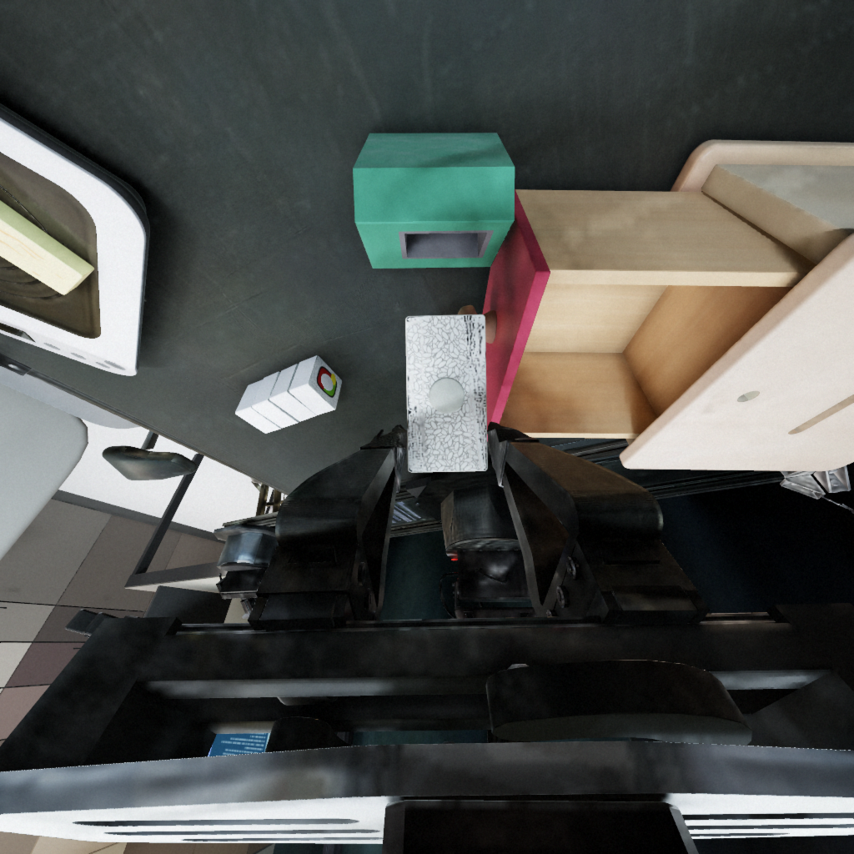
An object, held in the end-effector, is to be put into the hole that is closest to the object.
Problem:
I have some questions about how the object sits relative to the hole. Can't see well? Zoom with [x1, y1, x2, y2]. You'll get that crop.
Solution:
[250, 200, 610, 560]
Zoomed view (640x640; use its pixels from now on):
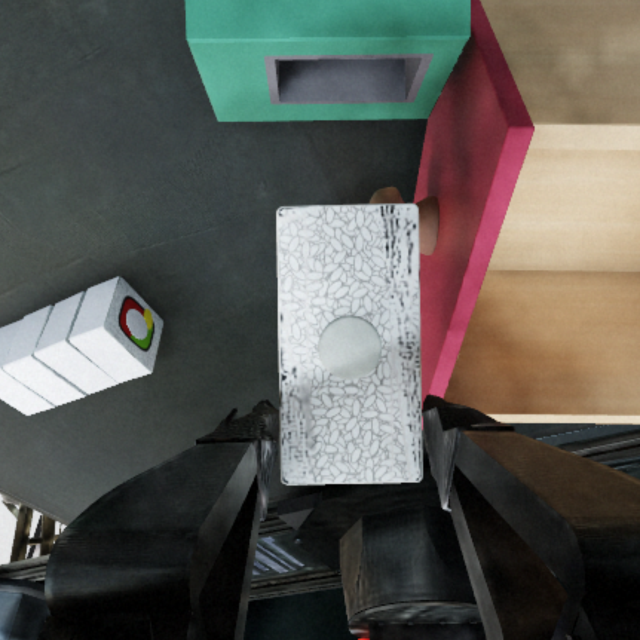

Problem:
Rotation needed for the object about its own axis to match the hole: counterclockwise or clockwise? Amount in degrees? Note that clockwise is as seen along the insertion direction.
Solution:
Clockwise, 1°

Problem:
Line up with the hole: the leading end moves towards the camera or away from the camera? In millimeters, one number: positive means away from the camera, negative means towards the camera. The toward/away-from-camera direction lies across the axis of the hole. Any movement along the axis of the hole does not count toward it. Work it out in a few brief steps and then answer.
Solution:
Leading end at (345, 214), hole at (345, 81)
Gap along the axis ≈ 34.6 mm
Pushed straight in, it lands at (343, 76)
Its miss has a component of 4.7 px towards the camera
Scale that way ≈ 1.97 px/mm
Offset = 4.7 / 1.97 = 2.4 mm
Answer: 2.4

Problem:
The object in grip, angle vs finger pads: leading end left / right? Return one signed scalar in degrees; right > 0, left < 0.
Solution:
0
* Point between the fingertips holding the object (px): (348, 410)
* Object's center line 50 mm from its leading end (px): (348, 403)
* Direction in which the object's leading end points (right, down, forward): [-0.02, -1.00, -0.10]
